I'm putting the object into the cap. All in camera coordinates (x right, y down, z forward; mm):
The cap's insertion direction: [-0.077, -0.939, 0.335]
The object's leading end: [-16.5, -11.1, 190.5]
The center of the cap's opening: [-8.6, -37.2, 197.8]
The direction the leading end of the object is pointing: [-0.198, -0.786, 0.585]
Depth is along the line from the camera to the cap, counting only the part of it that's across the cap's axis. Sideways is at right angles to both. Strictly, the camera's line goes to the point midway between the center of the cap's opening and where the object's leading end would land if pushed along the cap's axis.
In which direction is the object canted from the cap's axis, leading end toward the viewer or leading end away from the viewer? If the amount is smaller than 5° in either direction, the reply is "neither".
Away
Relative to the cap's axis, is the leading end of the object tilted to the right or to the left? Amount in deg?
7° left
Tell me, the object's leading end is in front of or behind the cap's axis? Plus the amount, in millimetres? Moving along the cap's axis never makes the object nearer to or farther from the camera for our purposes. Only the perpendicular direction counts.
2.2 mm behind
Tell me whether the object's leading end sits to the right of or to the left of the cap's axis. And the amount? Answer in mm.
9.9 mm left
